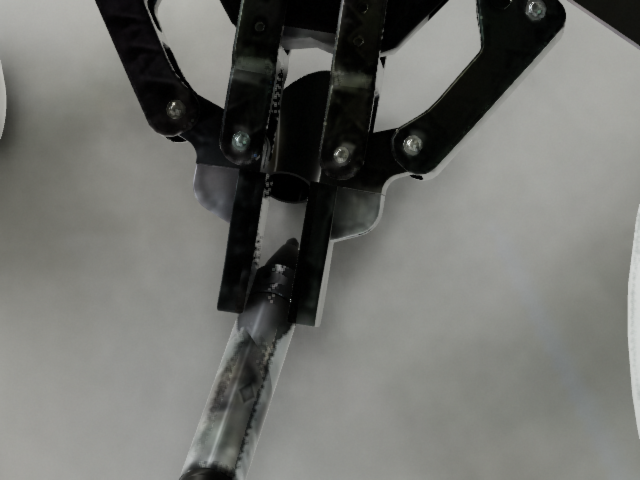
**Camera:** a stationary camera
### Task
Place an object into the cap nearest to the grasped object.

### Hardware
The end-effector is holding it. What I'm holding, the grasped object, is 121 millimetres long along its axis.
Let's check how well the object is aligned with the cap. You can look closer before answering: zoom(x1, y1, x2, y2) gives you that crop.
zoom(210, 140, 410, 340)
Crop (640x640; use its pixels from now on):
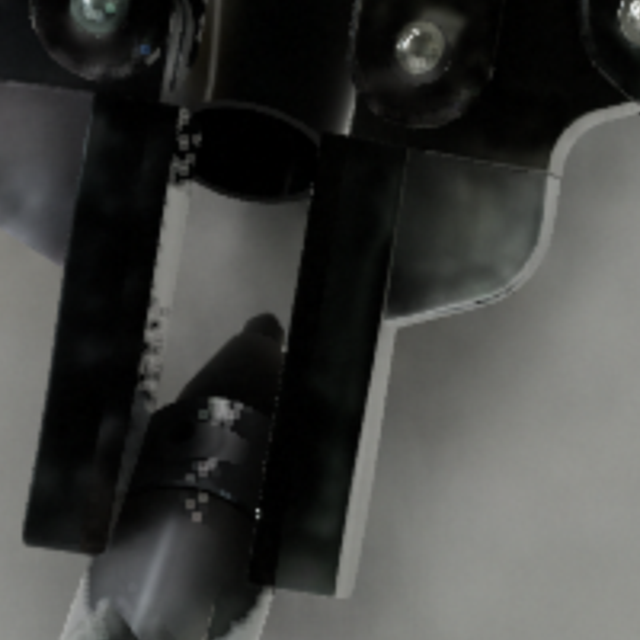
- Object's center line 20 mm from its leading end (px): x=224, y=447
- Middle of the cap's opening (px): x=248, y=152
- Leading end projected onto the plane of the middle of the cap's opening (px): x=306, y=162
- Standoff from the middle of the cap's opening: 17 mm
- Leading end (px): x=269, y=317
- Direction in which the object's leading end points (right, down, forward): [0.18, -0.55, 0.81]

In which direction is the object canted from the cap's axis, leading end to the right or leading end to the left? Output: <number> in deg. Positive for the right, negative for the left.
3
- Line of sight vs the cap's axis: 57 deg

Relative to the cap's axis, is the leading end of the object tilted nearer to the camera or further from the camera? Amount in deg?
22 deg further

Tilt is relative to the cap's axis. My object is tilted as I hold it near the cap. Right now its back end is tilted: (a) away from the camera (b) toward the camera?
b
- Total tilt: 23 deg
